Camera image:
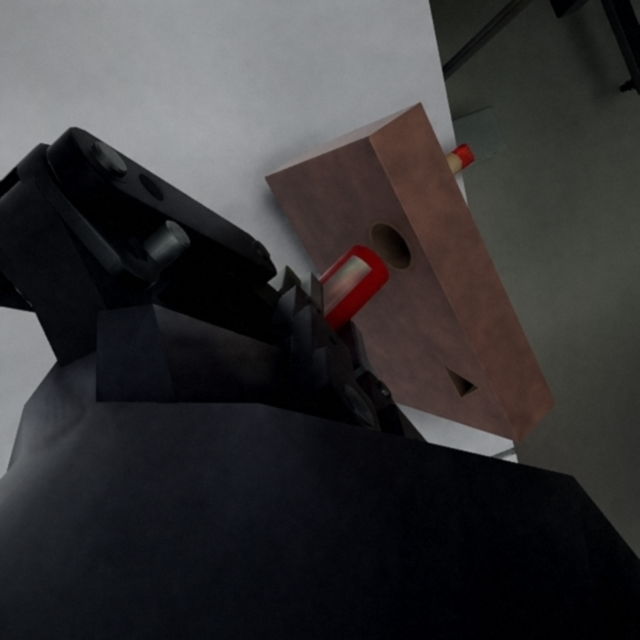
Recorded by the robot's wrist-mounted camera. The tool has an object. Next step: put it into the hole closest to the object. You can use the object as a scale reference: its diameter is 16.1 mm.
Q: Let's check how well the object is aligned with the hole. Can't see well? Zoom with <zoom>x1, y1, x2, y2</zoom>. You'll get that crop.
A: <zoom>290, 130, 470, 310</zoom>
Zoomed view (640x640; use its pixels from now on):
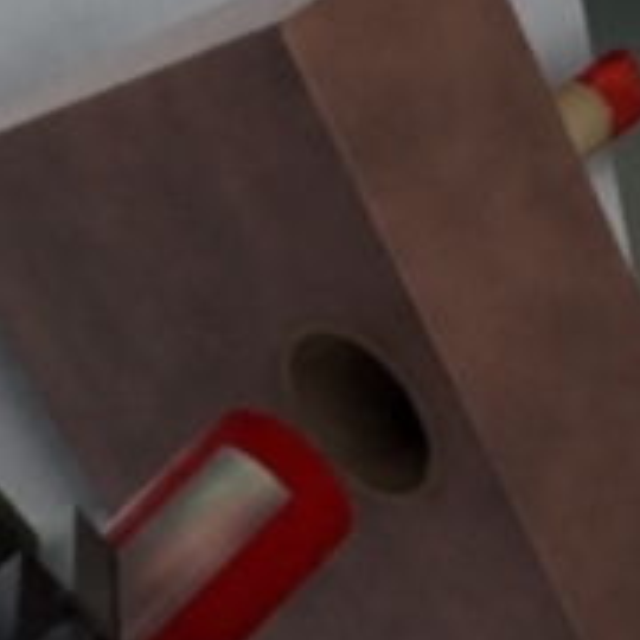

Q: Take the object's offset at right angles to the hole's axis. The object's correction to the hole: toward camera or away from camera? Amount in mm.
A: Away from camera, 2 mm.

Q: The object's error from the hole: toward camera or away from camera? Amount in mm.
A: Toward camera, 2 mm.

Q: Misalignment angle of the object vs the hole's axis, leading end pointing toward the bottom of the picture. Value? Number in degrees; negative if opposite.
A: -6.3

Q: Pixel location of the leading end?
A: [284, 475]

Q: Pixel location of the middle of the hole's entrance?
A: [358, 414]

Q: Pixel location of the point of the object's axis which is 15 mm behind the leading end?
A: [178, 582]

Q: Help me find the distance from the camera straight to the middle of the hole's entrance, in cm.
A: 19.1 cm

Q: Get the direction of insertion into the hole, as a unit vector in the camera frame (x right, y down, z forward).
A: [0.73, -0.58, 0.36]

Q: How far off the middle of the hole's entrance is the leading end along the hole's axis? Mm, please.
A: 12 mm

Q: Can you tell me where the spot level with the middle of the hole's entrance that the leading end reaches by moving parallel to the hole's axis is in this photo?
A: [369, 408]

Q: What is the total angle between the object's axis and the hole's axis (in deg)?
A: 6.4
